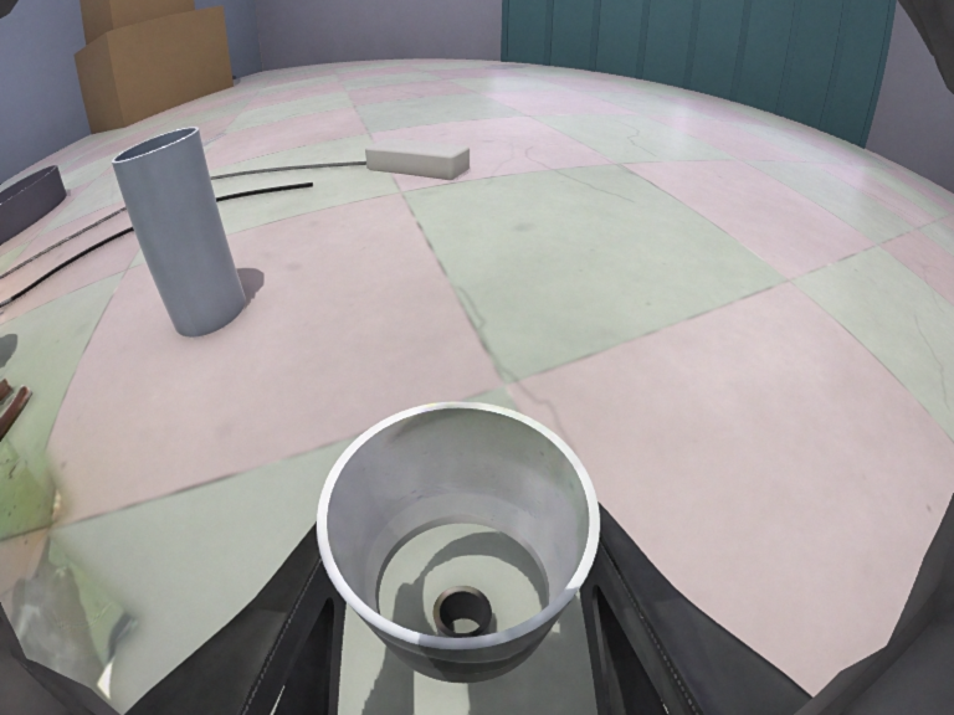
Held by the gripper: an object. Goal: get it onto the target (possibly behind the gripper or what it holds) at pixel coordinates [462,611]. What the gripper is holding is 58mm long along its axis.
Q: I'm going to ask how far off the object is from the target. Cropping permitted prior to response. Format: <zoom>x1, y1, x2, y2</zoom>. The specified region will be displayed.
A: <zoom>310, 435, 590, 715</zoom>
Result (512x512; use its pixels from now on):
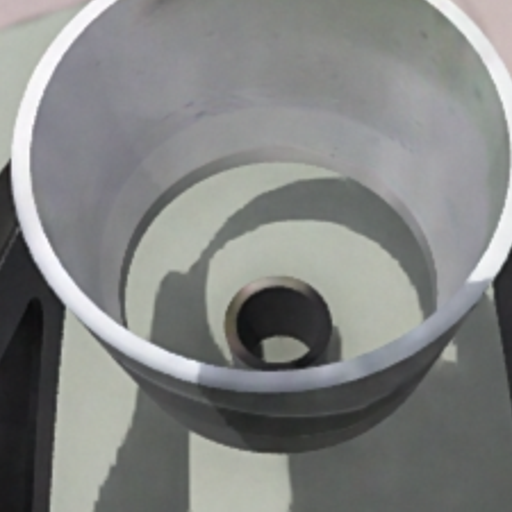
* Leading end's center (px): [278, 295]
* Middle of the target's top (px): [277, 323]
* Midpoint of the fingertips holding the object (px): [274, 166]
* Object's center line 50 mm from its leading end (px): [270, 167]
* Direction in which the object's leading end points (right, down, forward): [-0.01, 0.73, 0.68]
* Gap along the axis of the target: 6.0 mm
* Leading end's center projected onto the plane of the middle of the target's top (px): [279, 305]

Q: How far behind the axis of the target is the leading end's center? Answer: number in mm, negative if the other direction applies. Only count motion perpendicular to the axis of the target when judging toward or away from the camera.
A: 3.2

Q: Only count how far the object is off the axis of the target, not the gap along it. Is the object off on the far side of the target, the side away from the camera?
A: Yes

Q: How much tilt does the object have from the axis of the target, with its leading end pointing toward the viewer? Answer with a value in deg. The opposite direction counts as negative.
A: -1
